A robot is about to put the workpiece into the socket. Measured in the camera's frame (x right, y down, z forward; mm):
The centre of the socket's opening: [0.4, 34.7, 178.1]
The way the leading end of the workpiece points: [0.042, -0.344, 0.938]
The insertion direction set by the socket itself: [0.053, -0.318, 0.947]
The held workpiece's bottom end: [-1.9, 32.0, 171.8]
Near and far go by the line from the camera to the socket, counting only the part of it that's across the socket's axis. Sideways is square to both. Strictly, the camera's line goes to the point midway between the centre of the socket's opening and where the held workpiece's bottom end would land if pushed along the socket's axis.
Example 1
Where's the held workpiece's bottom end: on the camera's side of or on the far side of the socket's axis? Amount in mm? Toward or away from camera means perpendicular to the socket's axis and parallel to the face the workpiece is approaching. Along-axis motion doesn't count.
camera's side, 4.3 mm

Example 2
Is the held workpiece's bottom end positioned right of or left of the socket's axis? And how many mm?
left, 2.4 mm

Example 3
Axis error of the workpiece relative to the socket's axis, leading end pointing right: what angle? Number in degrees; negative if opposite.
-1

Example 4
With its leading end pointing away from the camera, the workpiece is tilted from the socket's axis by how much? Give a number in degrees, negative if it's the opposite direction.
-1
